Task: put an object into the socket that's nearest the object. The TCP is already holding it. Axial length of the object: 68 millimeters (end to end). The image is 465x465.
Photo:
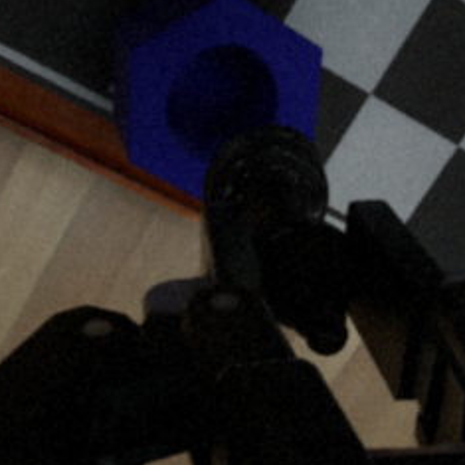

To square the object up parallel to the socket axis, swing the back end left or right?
right
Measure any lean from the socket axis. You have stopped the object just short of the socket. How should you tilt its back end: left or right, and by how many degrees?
Right, 5°
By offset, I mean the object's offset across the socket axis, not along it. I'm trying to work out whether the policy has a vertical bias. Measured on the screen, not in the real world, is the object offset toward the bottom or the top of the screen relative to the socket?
Bottom
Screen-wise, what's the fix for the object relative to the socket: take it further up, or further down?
Take it further up on the screen.
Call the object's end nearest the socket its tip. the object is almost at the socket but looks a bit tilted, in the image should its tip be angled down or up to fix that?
its tip should be angled down.
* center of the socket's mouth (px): (225, 106)
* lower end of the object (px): (266, 187)
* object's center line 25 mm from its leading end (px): (284, 231)
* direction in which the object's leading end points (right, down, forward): [-0.05, -0.48, 0.88]
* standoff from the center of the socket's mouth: 45 mm
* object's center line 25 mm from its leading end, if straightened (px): (295, 227)
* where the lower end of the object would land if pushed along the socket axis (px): (226, 133)
